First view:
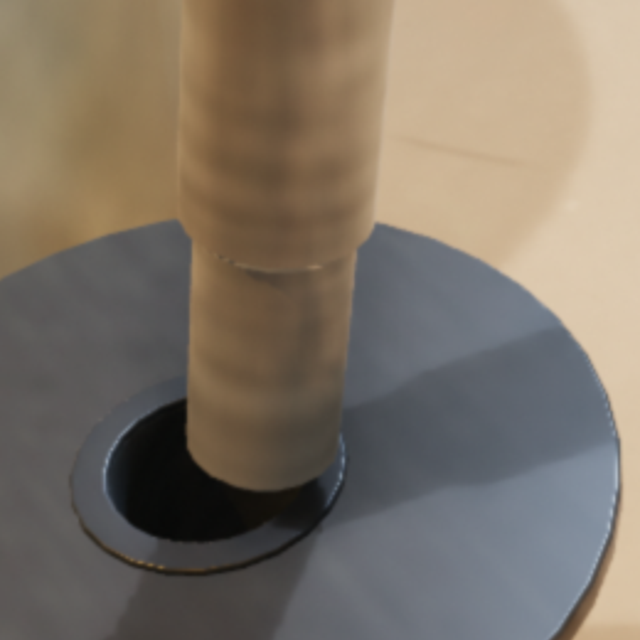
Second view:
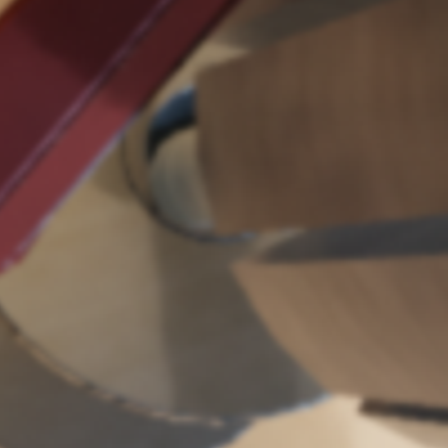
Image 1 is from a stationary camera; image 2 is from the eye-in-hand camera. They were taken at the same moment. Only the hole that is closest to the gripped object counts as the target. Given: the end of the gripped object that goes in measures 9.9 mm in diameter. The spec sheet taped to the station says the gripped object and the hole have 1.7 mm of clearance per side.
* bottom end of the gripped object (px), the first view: (261, 451)
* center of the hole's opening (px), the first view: (207, 465)
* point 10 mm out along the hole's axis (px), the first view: (184, 357)
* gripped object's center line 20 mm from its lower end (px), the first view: (277, 196)
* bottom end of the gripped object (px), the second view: (196, 178)
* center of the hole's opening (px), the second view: (215, 151)
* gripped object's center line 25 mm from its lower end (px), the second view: (275, 164)
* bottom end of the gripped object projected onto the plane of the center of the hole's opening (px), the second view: (189, 185)
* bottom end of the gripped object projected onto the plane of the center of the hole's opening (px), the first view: (268, 483)
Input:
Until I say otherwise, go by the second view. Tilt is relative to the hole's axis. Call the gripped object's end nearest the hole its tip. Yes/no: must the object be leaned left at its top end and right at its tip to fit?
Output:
yes
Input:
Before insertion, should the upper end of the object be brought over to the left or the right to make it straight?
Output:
left
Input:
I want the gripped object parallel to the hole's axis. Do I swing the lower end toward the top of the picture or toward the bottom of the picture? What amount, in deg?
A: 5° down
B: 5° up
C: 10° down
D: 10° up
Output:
C
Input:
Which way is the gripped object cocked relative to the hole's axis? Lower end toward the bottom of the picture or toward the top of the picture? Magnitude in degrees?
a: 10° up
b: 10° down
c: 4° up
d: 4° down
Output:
a
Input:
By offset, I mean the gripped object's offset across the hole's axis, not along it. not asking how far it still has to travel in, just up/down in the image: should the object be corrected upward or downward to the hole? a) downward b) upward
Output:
b
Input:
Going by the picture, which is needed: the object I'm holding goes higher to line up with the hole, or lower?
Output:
higher
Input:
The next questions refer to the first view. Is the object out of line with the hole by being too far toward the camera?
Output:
Yes
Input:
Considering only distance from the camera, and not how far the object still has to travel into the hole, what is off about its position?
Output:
It is too close to the camera
